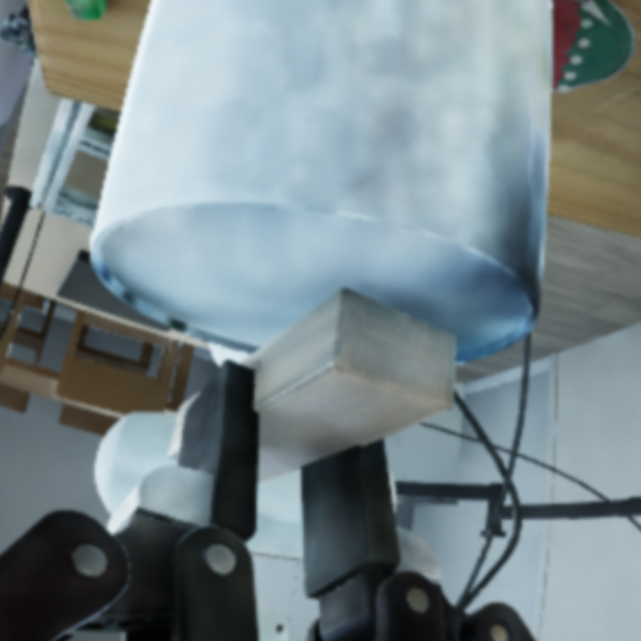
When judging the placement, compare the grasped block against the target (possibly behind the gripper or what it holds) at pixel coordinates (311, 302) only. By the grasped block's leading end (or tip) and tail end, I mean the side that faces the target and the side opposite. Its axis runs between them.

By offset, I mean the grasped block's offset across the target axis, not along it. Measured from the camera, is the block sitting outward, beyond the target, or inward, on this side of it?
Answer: Outward

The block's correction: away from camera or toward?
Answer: Toward the camera.

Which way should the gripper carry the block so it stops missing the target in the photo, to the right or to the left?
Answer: It should carry it to the right.

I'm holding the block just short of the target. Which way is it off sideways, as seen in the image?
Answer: Left.

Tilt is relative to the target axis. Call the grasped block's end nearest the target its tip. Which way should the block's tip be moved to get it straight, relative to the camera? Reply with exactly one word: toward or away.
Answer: toward

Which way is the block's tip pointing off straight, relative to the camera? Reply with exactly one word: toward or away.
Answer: away
